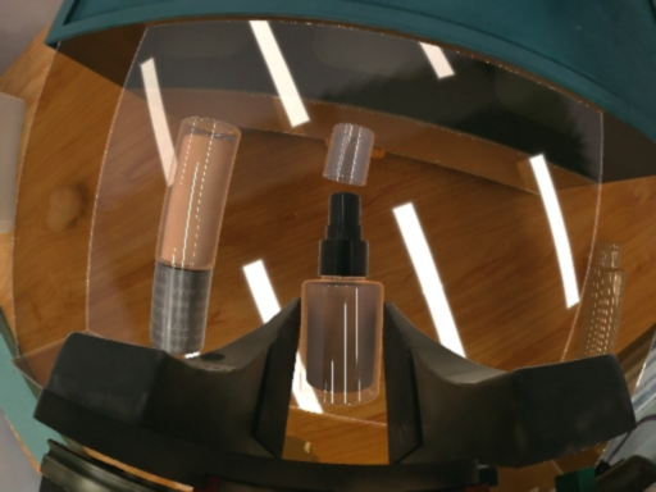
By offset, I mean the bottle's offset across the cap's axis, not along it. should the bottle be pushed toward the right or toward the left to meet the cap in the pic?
toward the left
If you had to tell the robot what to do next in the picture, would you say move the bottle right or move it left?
I'd say move it left.
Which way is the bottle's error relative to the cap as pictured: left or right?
Right
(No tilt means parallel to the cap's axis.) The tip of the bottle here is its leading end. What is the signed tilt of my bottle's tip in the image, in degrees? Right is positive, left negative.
-10°
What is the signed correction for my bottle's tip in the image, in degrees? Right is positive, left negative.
10°
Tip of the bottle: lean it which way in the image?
Right
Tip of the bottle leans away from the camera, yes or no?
Yes
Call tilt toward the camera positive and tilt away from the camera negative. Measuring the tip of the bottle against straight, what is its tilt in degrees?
-10°
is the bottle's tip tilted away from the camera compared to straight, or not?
yes
